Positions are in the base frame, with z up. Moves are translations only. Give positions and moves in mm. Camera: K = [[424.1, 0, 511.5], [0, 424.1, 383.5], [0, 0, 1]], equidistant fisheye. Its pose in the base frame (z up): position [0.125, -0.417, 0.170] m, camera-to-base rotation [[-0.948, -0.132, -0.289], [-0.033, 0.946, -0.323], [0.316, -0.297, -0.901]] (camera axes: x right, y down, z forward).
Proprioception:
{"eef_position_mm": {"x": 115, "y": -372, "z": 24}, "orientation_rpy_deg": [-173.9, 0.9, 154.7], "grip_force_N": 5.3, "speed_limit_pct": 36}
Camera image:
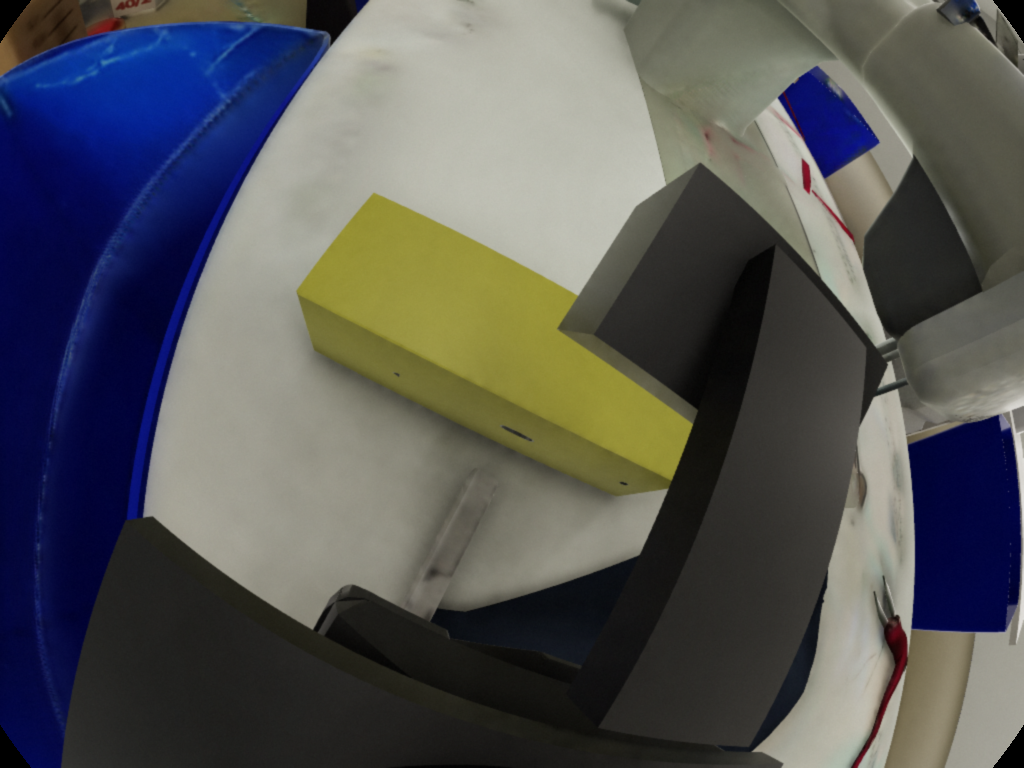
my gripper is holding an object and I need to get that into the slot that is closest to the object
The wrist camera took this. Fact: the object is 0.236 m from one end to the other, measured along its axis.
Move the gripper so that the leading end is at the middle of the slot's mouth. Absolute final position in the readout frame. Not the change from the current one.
{"x": 105, "y": -388, "z": 28}

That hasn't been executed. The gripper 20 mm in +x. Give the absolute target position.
{"x": 135, "y": -372, "z": 24}

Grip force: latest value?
5.3 N
